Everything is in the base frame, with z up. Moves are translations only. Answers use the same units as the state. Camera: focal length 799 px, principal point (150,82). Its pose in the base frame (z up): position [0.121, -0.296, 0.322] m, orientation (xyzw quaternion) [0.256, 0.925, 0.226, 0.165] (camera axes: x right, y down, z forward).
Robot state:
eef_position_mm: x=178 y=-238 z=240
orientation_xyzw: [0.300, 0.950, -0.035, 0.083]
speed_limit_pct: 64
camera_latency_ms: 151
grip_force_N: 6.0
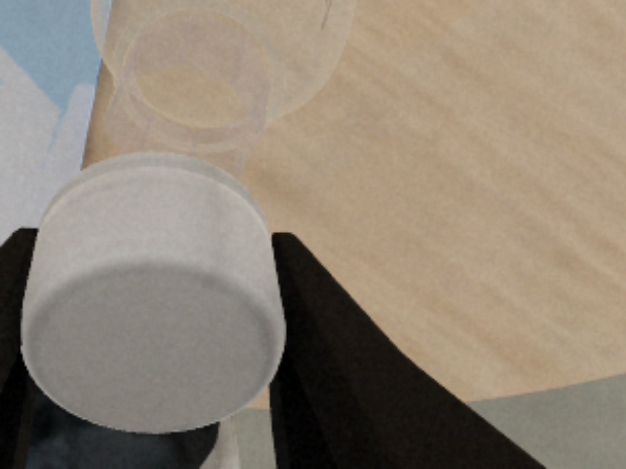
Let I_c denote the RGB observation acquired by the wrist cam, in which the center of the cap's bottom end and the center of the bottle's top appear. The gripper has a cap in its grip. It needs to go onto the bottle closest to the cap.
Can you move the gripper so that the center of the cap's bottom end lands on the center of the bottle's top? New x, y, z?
x=177 y=-240 z=215
